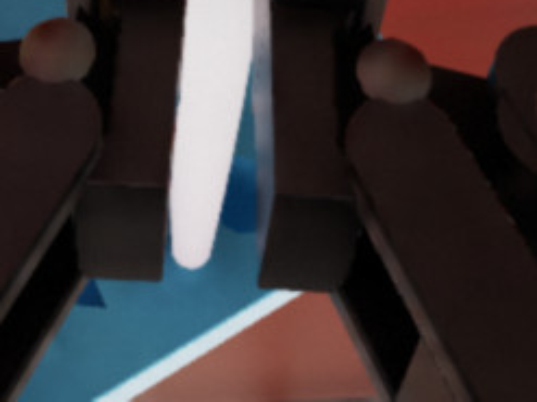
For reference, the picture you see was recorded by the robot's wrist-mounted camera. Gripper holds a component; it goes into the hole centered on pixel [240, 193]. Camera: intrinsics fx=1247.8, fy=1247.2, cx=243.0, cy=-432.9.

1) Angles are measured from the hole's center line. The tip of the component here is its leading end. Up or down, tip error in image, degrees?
Down 2°
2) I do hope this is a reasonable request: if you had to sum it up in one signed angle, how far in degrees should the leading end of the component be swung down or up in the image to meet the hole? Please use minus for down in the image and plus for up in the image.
+2°
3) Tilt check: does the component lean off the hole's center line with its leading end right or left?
Right
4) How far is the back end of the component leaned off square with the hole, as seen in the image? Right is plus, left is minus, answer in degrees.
-20°
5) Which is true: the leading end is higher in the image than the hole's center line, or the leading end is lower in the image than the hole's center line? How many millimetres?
Lower, 7.6 mm
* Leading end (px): (191,252)
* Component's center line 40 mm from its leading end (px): (209,79)
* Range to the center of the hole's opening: 16.7 cm
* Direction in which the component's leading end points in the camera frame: [-0.07, 0.76, 0.65]
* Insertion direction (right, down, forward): [-0.40, 0.68, 0.61]
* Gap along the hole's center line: 0.4 mm
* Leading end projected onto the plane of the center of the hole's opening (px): (189,254)
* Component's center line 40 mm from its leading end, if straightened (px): (350,107)
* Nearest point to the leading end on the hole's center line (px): (242,192)
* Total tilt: 20 degrees
